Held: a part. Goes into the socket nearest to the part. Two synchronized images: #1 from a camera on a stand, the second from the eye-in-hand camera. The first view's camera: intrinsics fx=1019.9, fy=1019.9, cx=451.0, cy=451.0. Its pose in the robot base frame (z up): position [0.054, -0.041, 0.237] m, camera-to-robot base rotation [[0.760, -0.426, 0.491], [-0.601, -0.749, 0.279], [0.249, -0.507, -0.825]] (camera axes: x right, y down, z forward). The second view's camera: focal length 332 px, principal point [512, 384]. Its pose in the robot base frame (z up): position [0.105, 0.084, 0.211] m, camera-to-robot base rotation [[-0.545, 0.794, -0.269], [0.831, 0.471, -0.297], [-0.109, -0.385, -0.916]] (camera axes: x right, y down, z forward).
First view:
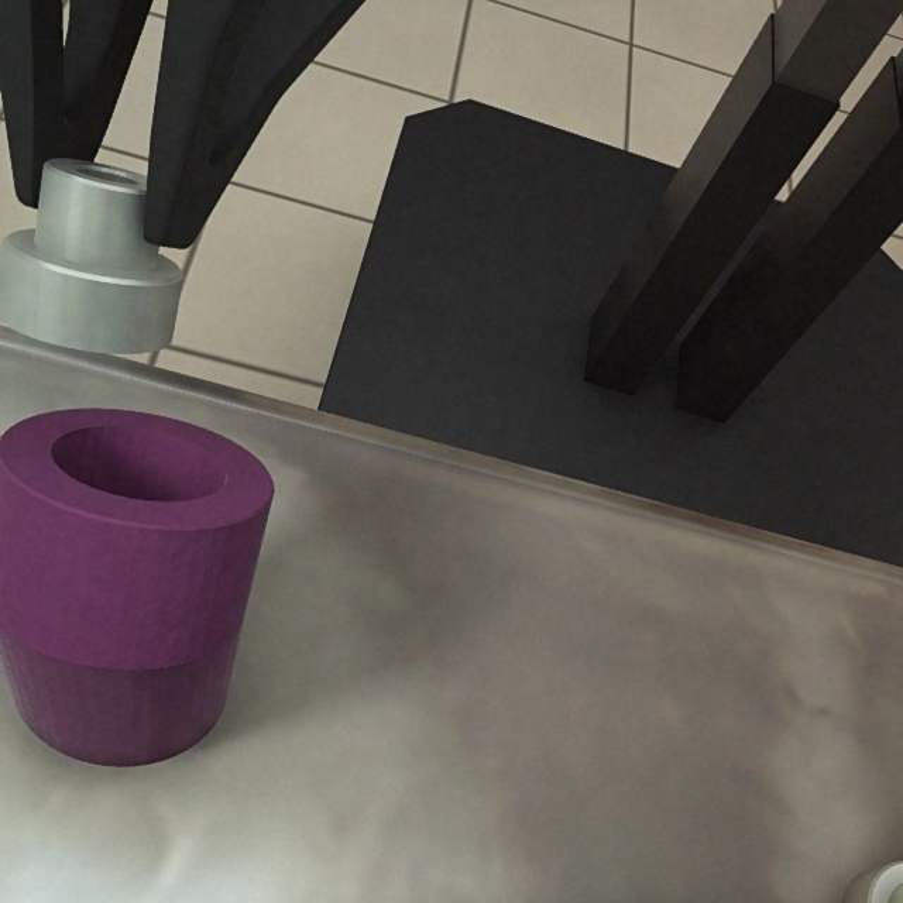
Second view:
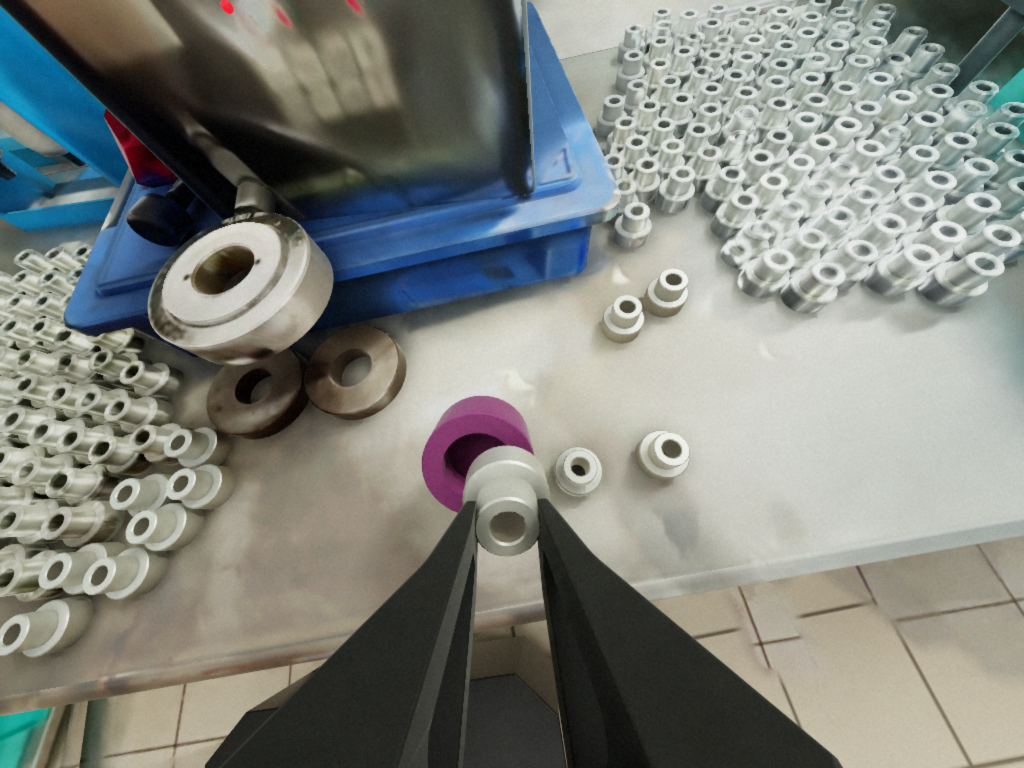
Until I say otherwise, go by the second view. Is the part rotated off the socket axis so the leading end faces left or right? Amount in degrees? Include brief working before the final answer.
Leading end at [506, 482]
20 mm back along its center line: [507, 516]
If it were straight, that would be at [506, 516]
The difference has a component of 0.6 px right
At about 3.24 px/mm, that's 0.6 / 3.24 = 0.2 mm
Its back end leans asin(0.2 / 20) = 1° that way, so its leading end points left
Answer: Left, 1°

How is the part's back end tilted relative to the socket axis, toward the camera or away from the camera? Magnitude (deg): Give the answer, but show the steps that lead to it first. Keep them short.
If it were straight, the part would be seen about 30° from end-on
It's seen about 29° from end-on
Its back end leans 30 - 29 = 1° toward the camera, so its leading end points away from the camera
Answer: Toward, 1°

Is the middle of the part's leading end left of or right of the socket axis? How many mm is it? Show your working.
Leading end at [506, 482], socket at [478, 467]
Gap along the axis ≈ 24.8 mm
Pushed straight in, it lands at [505, 453]
Its miss has a component of 26.1 px right
Scale that way ≈ 2.27 px/mm
Offset = 26.1 / 2.27 = 11.5 mm
Answer: Right, 11.5 mm

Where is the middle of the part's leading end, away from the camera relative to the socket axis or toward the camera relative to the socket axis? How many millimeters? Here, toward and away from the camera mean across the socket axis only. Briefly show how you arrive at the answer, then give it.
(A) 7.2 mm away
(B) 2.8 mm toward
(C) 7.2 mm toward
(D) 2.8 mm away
The second view: leading end at [506, 482], socket at [478, 467]
The first view: leading end at [86, 323], socket at [142, 461]
Let g be the gap along the axis, d the offset away from the second view's camera, and s the offset to the right in the second view
s ≈ 11.5 mm
In the second view it looks 4.2 mm out along the axis: 0.46 g + 0.89 d - 0.07 s = 4.2
In the first view it looks 22.0 mm out along the axis: 0.91 g + 0.37 d + 0.18 s = 22.0
Solving: g = 24.8 mm, d = -7.2 mm
Answer: C
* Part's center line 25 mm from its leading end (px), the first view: [107, 180]
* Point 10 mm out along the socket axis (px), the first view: [151, 412]
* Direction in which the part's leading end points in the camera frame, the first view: [-0.26, 0.90, 0.34]
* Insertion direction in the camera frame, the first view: [-0.27, 0.90, 0.34]
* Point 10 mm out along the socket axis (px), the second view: [476, 478]
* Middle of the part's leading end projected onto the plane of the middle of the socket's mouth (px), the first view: [65, 451]

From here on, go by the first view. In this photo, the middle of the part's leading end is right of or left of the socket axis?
Left

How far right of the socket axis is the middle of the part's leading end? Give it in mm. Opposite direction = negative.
-13.5
